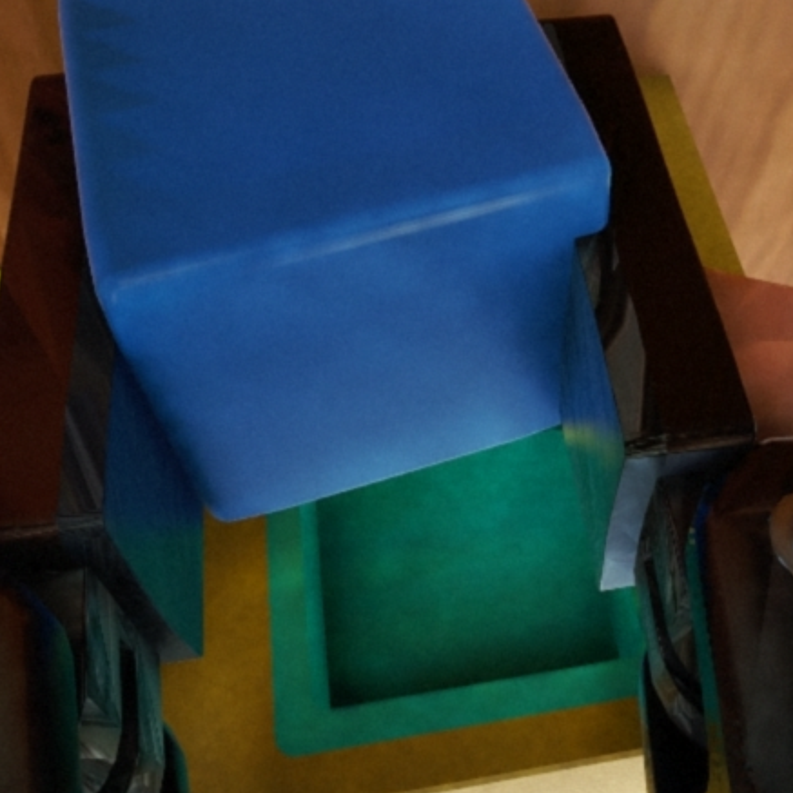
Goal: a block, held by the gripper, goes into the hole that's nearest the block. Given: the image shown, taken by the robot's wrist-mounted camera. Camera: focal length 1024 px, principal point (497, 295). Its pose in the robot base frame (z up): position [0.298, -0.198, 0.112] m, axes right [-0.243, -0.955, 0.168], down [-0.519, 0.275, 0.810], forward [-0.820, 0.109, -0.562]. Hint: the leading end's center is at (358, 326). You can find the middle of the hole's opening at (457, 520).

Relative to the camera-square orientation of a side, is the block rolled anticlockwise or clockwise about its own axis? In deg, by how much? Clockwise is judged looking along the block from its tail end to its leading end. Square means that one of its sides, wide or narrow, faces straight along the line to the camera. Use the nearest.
anticlockwise, 5.1 deg

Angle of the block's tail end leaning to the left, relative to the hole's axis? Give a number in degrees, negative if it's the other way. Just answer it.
0.0

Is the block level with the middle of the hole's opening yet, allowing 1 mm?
no

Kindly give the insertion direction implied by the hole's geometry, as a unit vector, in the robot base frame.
[-0.97, 0.25, 0.00]

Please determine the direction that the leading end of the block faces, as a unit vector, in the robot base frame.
[-0.97, 0.25, 0.03]
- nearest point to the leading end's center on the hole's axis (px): (446, 360)
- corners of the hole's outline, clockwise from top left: (293, 404), (575, 364), (647, 654), (312, 712)
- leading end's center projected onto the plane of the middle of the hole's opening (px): (389, 491)

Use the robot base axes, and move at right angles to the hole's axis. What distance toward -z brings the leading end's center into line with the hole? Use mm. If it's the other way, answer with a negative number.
-4.7

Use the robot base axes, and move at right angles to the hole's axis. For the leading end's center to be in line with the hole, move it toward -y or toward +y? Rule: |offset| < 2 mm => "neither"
-y
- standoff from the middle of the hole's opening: 34.6 mm

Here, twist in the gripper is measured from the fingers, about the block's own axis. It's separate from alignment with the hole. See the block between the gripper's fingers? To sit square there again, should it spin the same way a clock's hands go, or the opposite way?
It should spin the same way as a clock's hands, by 9.1°.

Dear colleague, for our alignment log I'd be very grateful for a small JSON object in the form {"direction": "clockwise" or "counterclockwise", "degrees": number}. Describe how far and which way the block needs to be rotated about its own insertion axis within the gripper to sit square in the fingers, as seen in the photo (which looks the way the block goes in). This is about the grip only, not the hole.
{"direction": "clockwise", "degrees": 9.1}
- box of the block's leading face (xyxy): [160, 163, 583, 537]
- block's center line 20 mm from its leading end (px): (327, 165)

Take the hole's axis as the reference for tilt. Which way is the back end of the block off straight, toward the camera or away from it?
Away from the camera, by 1.5°.

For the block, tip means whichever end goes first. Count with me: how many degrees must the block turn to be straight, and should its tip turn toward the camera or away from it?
1.5 degrees, away from the camera.

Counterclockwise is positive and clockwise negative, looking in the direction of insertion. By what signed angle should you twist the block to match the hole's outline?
-8.8°

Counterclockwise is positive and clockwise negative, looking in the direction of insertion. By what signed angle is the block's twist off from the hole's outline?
+8.8°

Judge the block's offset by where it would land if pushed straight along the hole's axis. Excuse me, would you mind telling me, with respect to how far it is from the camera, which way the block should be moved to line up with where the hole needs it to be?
Nearer the camera

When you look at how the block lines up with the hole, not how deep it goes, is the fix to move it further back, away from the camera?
No
